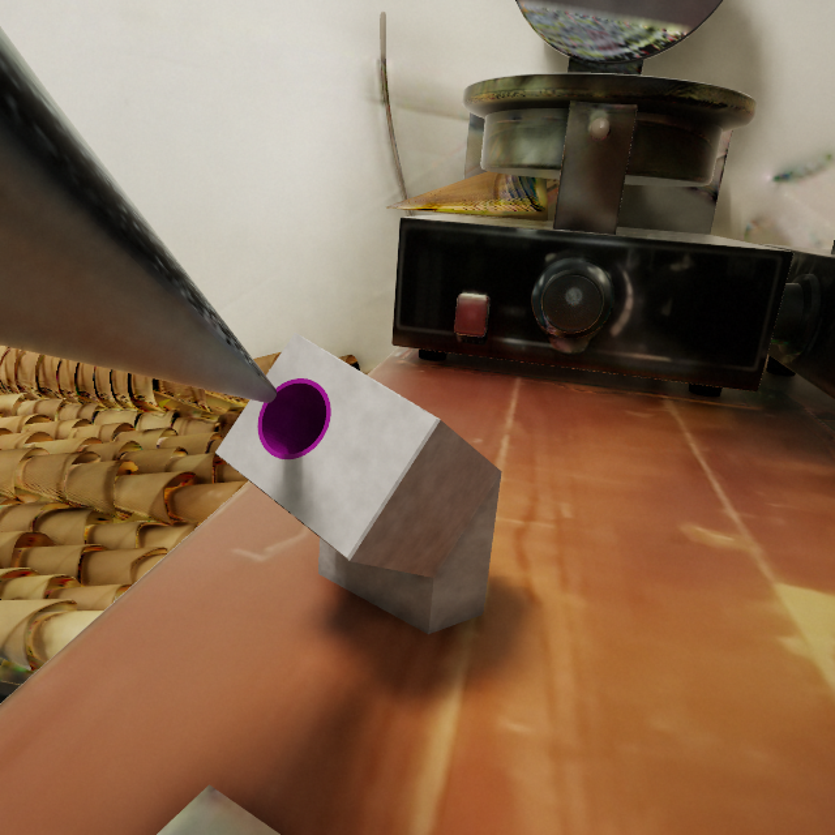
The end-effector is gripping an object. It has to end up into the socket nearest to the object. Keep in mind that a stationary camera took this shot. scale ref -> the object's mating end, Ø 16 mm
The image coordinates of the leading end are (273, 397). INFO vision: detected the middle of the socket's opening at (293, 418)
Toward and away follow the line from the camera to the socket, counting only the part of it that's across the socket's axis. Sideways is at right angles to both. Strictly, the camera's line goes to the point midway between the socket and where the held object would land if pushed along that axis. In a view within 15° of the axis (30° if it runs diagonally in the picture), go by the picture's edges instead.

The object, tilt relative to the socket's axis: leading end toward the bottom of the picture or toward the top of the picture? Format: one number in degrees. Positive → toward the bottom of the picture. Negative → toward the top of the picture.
+2
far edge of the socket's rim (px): (267, 404)
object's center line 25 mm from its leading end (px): (200, 351)
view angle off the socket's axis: 37 degrees
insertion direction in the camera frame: [0.37, 0.29, 0.88]
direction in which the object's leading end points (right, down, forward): [0.35, 0.32, 0.88]
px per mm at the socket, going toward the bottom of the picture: 4.3
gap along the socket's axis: 8.8 mm
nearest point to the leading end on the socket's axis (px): (271, 406)
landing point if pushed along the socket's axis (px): (295, 409)
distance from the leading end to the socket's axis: 2.1 mm
